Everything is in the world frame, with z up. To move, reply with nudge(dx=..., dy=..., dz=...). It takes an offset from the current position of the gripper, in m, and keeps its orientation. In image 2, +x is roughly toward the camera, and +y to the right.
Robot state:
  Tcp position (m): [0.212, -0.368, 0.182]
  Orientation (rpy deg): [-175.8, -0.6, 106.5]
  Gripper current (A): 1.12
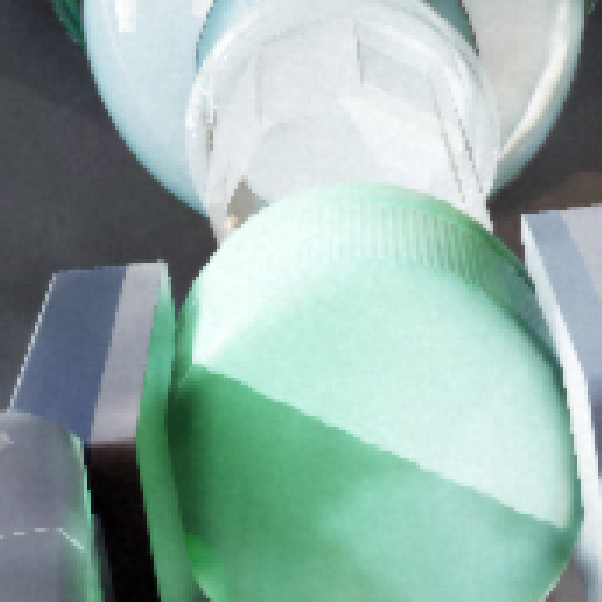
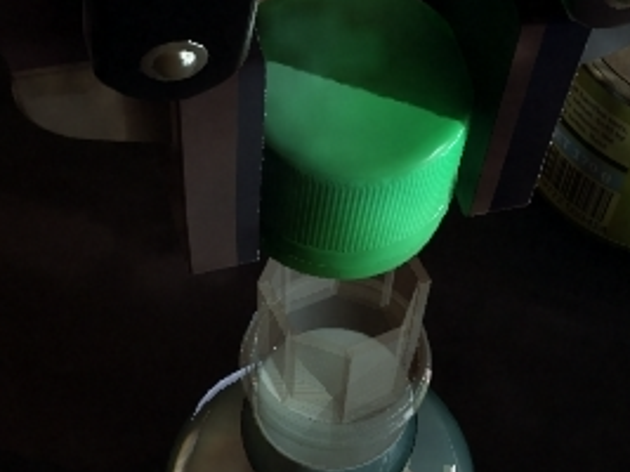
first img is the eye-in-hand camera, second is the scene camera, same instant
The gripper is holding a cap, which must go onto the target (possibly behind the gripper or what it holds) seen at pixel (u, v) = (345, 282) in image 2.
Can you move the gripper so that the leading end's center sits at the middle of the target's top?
nudge(dx=0.006, dy=0.002, dz=-0.013)
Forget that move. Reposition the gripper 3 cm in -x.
nudge(dx=-0.030, dy=0.000, dz=0.000)
